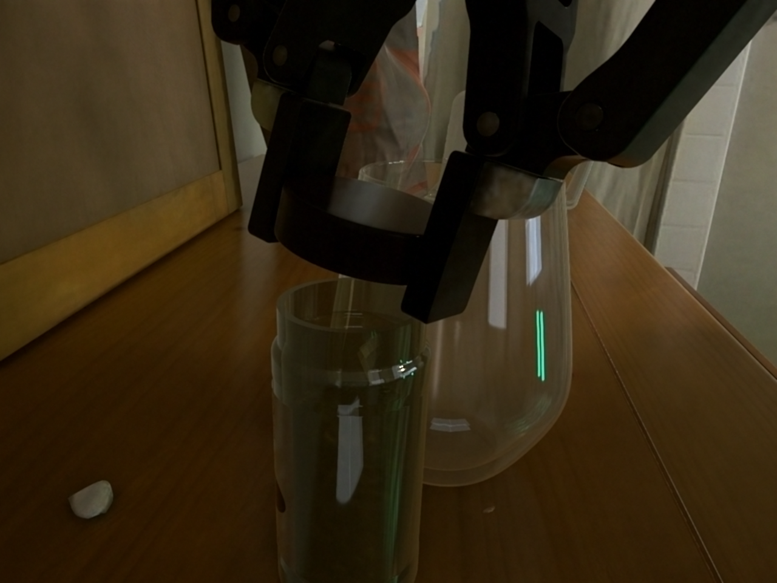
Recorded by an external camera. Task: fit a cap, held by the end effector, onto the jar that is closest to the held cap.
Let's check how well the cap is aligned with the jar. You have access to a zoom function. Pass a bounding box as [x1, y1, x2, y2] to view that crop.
[220, 120, 490, 390]
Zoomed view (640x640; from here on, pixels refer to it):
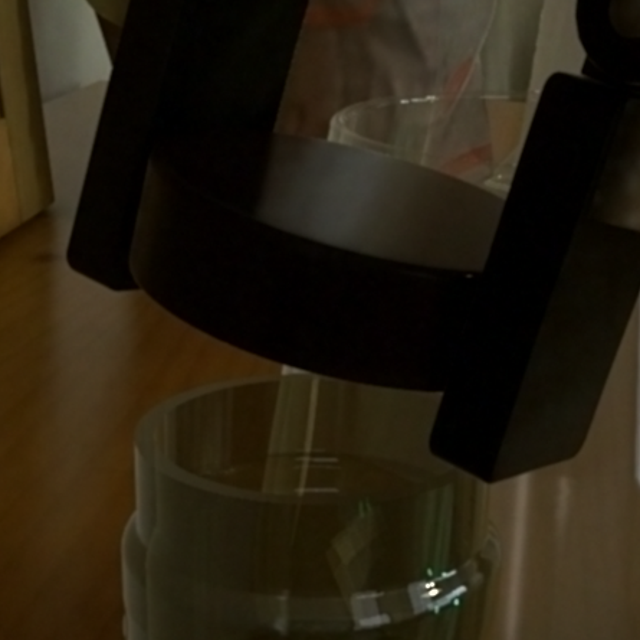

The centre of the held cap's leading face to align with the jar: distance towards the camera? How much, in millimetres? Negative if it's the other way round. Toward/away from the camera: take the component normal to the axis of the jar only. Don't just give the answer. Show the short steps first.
Bottom at x=337, y=303, jar at x=315, y=431
Gap along the axis ≈ 13.9 mm
Pushed straight on, it lands at x=334, y=425
Its miss has a component of 6.1 px away from the camera
Scale that way ≈ 3.33 px/mm
Offset = 6.1 / 3.33 = 1.8 mm
Answer: 1.8

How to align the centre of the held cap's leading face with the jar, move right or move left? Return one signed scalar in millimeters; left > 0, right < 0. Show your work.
Bottom at x=337, y=303, jar at x=315, y=431
Gap along the axis ≈ 13.9 mm
Pushed straight on, it lands at x=334, y=425
Its miss has a component of 18.5 px right
Scale that way ≈ 9.24 px/mm
Offset = 18.5 / 9.24 = 2.0 mm
Answer: 2.0

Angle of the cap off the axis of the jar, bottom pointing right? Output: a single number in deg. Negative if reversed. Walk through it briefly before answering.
Bottom at x=337, y=303
10 mm back along its center line: x=359, y=213
If it were straight, that would be at x=338, y=209
The difference has a component of 20.5 px right
At about 9.69 px/mm, that's 20.5 / 9.69 = 2.1 mm
Its top leans asin(2.1 / 10) = 12° that way, so its bottom points left
Answer: -12

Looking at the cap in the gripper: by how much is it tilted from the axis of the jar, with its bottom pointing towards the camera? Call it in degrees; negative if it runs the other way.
-3

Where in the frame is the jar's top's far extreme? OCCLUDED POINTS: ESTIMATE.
x=317, y=373

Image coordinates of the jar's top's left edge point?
x=134, y=428

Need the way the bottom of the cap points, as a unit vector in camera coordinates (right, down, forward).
[-0.25, 0.90, 0.37]

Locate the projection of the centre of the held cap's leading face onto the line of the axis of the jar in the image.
x=317, y=307
